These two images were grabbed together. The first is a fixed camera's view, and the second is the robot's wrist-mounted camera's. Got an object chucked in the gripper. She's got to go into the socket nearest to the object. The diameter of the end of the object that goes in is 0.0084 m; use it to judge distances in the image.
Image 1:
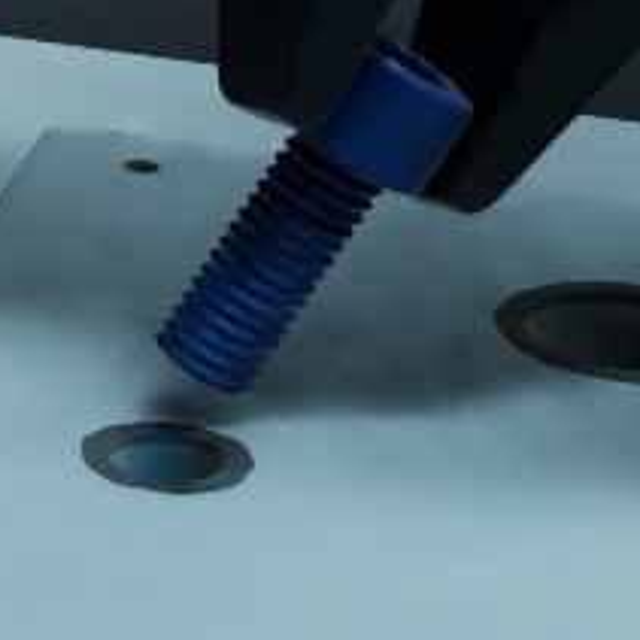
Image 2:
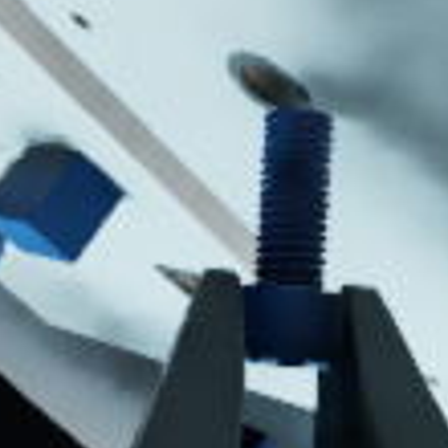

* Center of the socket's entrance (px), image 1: [167, 456]
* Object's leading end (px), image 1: [199, 367]
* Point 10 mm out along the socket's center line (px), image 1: [176, 332]
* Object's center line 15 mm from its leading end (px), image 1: [308, 207]
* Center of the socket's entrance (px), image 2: [270, 87]
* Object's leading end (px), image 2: [300, 117]
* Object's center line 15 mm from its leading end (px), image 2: [290, 246]
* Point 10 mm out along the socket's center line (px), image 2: [226, 151]
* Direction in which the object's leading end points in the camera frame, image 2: [0.09, -0.96, 0.26]
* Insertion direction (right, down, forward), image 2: [0.55, -0.76, 0.36]
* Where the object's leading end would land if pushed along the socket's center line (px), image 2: [317, 91]
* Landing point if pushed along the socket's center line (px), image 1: [196, 414]
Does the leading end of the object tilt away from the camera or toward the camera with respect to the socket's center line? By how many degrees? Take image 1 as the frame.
6° toward
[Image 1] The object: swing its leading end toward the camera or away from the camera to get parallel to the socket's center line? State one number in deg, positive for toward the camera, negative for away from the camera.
-6
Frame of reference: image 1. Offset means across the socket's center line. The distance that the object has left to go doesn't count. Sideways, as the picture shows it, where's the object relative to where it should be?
Too far right
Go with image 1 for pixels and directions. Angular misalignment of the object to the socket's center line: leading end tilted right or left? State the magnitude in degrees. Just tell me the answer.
29° left
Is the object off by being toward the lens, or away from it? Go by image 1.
Away from the lens, 8.1 mm.
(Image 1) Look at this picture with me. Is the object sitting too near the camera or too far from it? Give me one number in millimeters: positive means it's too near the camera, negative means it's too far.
-8.1 mm
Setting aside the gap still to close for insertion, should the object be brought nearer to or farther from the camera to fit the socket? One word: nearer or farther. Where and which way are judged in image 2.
farther
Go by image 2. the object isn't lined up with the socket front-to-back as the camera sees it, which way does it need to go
back, away from the camera
